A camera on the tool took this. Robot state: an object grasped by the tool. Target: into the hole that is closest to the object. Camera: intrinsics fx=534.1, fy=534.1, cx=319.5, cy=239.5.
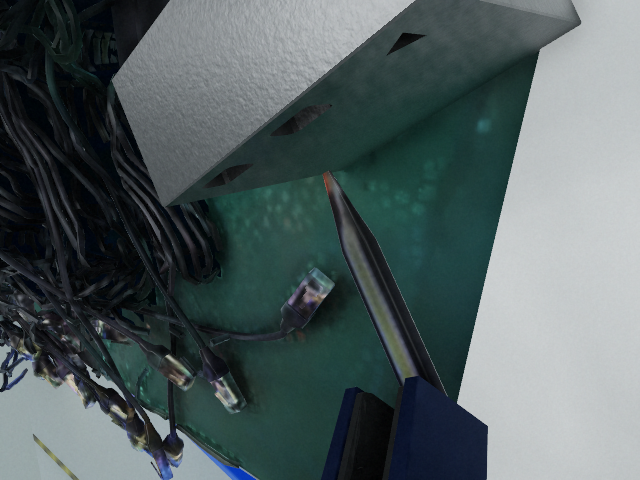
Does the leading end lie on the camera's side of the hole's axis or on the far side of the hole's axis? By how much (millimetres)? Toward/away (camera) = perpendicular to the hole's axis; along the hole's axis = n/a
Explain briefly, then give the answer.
Leading end at [326, 172], hole at [300, 120]
Gap along the axis ≈ 12.6 mm
Pushed straight in, it lands at [306, 126]
Its miss has a component of 8.2 px away from the camera
Scale that way ≈ 1.11 px/mm
Offset = 8.2 / 1.11 = 7.4 mm
=> far side, 7.4 mm

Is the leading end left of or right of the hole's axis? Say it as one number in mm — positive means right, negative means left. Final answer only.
0.8

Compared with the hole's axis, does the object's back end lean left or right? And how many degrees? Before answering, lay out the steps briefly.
Leading end at [326, 172]
50 mm back along its center line: [407, 354]
If it were straight, that would be at [405, 356]
The difference has a component of 2.8 px right
At about 4.05 px/mm, that's 2.8 / 4.05 = 0.7 mm
Its back end leans asin(0.7 / 50) = 1° that way, so its leading end points left
=> right, 1°

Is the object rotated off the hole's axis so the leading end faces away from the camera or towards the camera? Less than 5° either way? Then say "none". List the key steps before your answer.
If it were straight, the object would be seen about 80° from end-on
It's seen about 81° from end-on
Its back end leans 81 - 80 = 1° away from the camera, so its leading end points towards the camera
=> none
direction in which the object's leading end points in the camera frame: [-0.40, -0.91, 0.04]
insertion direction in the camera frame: [-0.39, -0.92, 0.06]
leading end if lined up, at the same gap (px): [321, 168]
